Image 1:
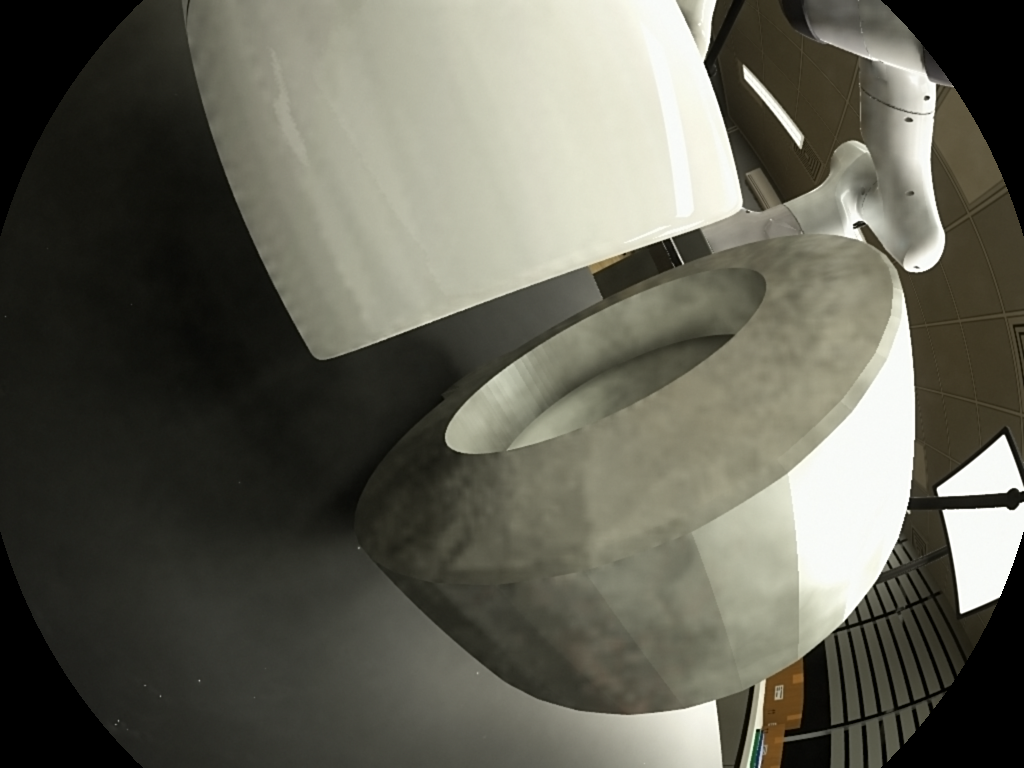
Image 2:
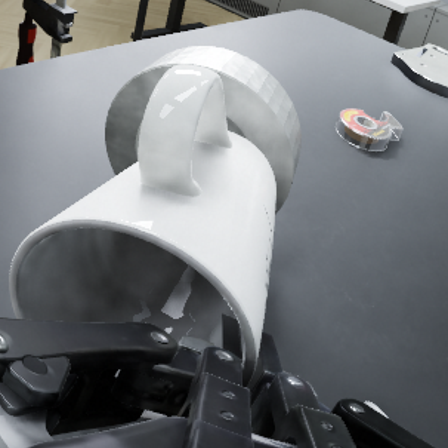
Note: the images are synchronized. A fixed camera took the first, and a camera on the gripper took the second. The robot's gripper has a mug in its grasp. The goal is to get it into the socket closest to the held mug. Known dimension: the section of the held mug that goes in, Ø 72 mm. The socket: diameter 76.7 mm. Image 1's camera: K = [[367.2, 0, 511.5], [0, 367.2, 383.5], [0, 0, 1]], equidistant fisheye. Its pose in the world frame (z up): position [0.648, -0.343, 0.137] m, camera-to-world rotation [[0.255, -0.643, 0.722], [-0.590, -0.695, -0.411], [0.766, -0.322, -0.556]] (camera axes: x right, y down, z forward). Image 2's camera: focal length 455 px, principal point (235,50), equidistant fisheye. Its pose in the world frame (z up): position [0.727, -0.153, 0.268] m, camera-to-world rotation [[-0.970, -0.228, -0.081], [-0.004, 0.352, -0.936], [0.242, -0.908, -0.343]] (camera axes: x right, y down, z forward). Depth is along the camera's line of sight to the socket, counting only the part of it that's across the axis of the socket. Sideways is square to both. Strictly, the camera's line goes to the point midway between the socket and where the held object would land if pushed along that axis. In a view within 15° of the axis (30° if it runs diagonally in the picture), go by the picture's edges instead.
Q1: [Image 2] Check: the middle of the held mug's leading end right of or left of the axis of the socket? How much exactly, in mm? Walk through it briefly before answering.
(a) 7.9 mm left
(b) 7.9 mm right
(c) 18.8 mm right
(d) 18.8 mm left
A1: Leading end at (214,187), socket at (192,159)
Gap along the axis ≈ 21.1 mm
Pushed straight in, it lands at (224,168)
Its miss has a component of 31.6 px right
Scale that way ≈ 1.68 px/mm
Offset = 31.6 / 1.68 = 18.8 mm
=> c

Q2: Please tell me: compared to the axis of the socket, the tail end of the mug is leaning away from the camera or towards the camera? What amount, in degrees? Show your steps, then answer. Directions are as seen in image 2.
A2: If it were straight, the mug would be seen about 38° from end-on
It's seen about 27° from end-on
Its tail end leans 38 - 27 = 11° towards the camera, so its leading end points away from the camera
=> Towards, 11°
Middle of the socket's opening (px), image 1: (595,343)
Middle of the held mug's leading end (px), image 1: (522,266)
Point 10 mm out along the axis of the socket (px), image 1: (574,302)
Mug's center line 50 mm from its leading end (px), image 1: (420,22)
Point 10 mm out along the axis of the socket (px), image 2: (186,168)
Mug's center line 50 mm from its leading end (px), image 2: (188,228)
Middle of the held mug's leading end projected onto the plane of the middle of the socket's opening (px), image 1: (585,378)
